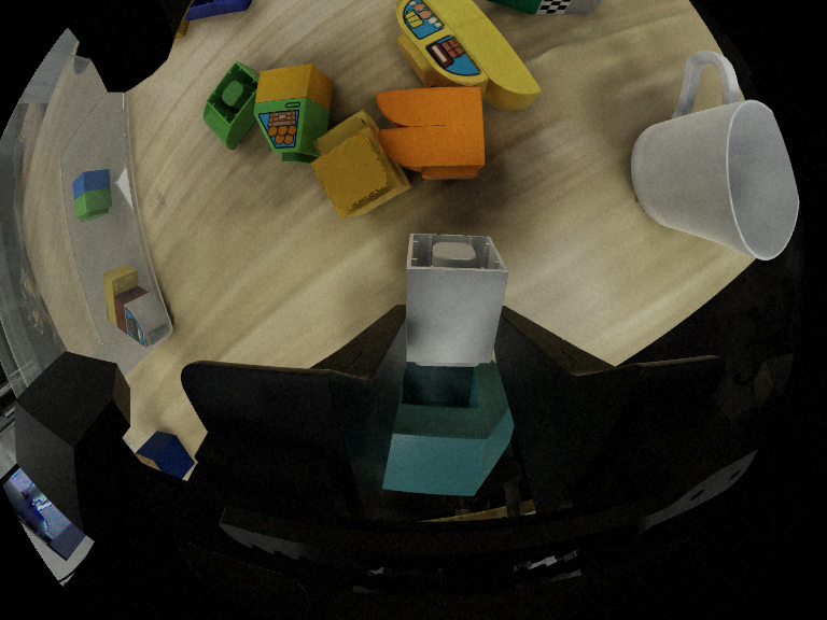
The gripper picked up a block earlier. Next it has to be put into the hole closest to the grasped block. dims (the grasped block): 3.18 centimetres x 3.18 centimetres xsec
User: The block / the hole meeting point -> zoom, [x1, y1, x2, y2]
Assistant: [320, 230, 560, 470]
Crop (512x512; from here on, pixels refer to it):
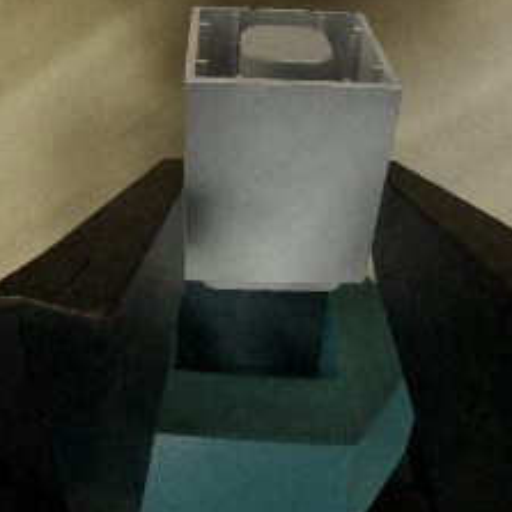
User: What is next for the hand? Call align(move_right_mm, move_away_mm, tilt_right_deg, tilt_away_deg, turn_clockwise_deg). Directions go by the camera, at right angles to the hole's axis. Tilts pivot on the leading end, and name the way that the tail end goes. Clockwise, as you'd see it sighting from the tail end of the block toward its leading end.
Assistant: align(-3.2, -3.8, -1, 12, 5)
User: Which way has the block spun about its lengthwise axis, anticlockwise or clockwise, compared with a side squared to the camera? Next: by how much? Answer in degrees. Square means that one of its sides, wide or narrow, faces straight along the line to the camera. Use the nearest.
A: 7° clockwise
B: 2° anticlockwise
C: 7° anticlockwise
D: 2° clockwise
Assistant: C
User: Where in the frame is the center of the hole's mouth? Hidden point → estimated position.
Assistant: (248, 321)
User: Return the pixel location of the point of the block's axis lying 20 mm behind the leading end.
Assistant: (276, 160)
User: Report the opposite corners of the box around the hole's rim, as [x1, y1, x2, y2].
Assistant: [147, 272, 339, 380]
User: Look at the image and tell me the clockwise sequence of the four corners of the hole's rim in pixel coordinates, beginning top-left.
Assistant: (175, 272), (329, 281), (339, 380), (147, 367)
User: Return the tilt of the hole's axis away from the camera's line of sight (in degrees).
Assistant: 55
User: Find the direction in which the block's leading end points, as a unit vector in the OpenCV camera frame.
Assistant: [-0.01, 0.83, 0.56]
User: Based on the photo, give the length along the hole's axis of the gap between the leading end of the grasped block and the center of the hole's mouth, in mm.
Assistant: 15.9
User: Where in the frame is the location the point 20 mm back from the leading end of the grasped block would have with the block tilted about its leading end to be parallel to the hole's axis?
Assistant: (274, 149)
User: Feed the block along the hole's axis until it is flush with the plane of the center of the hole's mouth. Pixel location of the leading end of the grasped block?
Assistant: (264, 311)
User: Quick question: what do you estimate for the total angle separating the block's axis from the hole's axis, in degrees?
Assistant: 12
